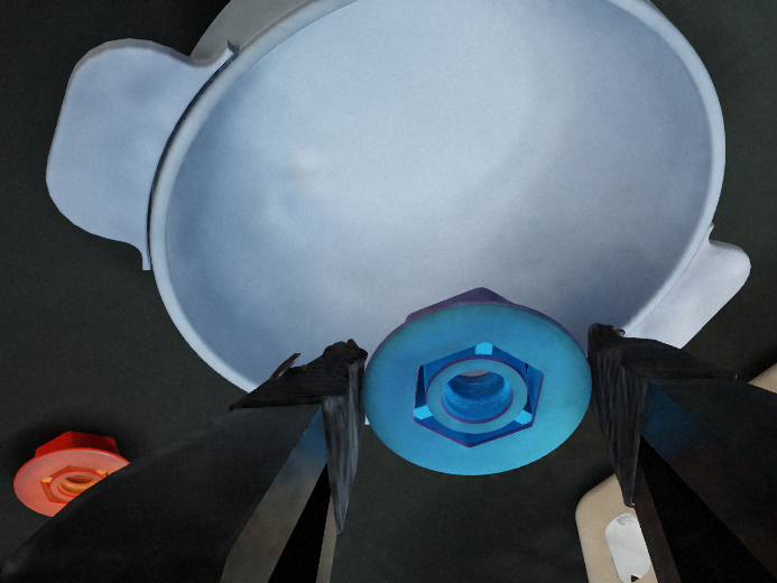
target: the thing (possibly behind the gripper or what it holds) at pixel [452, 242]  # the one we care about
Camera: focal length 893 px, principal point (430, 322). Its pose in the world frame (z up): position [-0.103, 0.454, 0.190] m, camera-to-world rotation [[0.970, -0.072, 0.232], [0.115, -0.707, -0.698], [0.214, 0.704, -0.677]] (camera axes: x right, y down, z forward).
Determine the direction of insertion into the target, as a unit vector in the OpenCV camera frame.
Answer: [-0.21, -0.70, 0.68]

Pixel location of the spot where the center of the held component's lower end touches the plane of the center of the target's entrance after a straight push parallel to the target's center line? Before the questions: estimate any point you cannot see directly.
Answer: (425, 213)

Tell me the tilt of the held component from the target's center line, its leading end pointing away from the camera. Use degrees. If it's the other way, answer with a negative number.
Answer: 11

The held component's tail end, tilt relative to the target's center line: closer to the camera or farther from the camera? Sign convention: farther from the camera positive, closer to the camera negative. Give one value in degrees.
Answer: -11

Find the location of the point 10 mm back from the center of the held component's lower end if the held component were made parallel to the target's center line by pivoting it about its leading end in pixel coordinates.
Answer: (487, 394)

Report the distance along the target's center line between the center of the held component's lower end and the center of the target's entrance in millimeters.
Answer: 37.6 mm

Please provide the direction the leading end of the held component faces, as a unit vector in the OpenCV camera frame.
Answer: [-0.03, -0.61, 0.79]

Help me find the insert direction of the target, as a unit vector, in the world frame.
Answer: [0.00, 0.00, -1.00]

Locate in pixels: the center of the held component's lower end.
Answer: (472, 350)

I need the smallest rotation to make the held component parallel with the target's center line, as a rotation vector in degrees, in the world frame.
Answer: [7, 12, 0]

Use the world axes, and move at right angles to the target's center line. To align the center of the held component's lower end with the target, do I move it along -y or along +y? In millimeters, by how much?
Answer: -y, 7.9 mm

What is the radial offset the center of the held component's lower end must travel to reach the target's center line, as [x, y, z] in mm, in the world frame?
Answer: [6.6, -7.9, 0.0]

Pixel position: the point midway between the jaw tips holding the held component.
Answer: (475, 348)

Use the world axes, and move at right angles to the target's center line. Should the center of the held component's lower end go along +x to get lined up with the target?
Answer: Yes

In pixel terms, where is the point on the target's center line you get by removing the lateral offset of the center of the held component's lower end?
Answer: (500, 377)

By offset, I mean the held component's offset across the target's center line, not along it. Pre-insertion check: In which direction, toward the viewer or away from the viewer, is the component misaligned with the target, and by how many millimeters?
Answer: Toward the viewer, 9.8 mm
